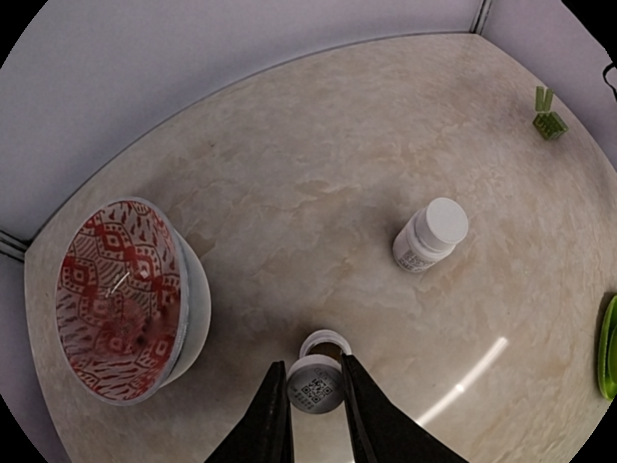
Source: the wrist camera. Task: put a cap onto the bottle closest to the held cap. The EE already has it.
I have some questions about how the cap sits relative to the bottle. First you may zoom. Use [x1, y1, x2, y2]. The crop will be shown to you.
[270, 320, 390, 440]
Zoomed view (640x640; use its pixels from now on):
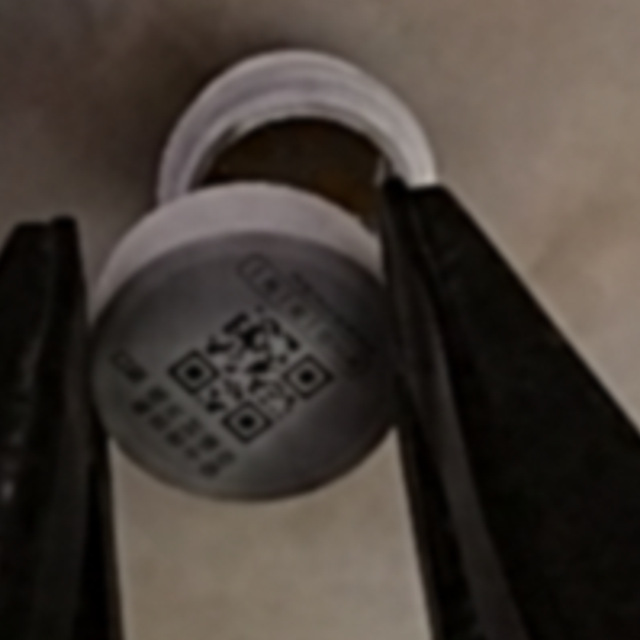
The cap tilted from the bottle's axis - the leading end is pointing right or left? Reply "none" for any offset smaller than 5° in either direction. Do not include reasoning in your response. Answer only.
none
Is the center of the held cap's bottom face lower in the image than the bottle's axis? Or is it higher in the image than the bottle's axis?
Lower
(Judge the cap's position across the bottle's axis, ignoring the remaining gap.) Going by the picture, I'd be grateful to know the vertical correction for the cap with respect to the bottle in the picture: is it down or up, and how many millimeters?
Up, 8.0 mm
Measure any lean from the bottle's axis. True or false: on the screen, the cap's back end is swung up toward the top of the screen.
False
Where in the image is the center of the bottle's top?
(301, 217)
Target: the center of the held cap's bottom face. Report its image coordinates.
(247, 321)
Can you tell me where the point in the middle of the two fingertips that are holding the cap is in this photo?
(238, 263)
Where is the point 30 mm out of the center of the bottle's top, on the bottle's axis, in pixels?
(311, 281)
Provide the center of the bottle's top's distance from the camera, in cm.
12.4 cm
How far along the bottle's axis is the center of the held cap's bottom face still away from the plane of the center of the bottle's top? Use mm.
Can't tell exactly when looking along the axis: roughly 0 to 11 mm. A look from the side would help.
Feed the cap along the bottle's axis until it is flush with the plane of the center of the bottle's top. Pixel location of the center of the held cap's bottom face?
(249, 298)
